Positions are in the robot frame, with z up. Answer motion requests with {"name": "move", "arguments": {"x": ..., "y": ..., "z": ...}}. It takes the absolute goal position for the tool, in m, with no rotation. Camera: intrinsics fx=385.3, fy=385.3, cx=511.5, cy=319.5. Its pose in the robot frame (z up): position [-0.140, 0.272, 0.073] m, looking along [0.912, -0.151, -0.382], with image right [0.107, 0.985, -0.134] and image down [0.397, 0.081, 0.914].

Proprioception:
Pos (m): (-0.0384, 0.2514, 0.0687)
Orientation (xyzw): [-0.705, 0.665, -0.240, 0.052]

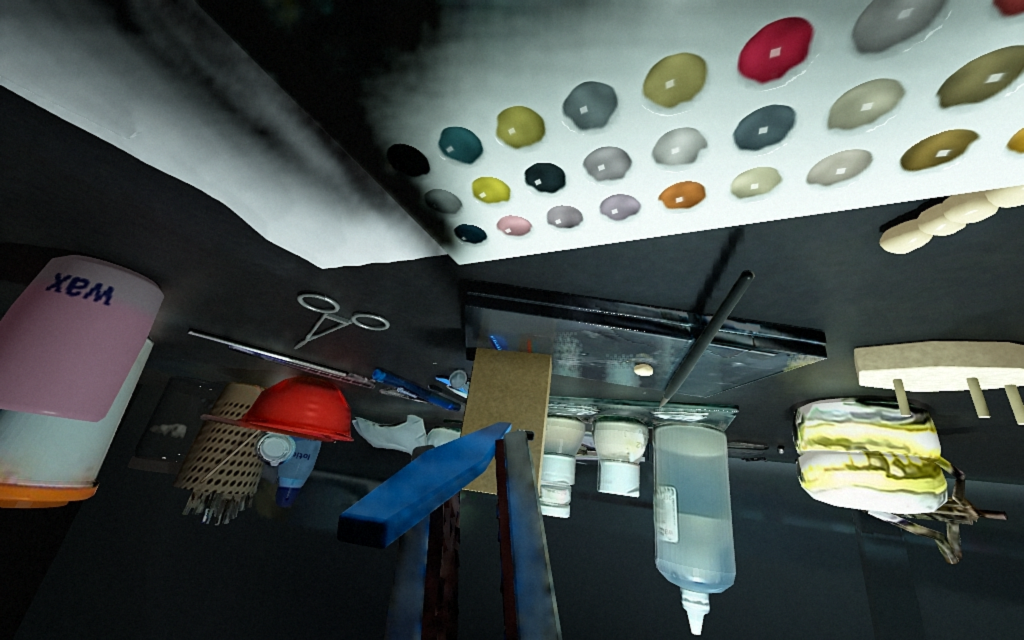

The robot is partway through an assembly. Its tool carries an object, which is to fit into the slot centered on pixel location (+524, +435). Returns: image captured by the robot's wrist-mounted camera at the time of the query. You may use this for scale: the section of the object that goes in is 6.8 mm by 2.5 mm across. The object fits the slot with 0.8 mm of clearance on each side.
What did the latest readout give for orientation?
[-0.705, 0.665, -0.240, 0.052]
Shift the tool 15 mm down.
{"name": "move", "arguments": {"x": -0.0384, "y": 0.2514, "z": 0.0537}}
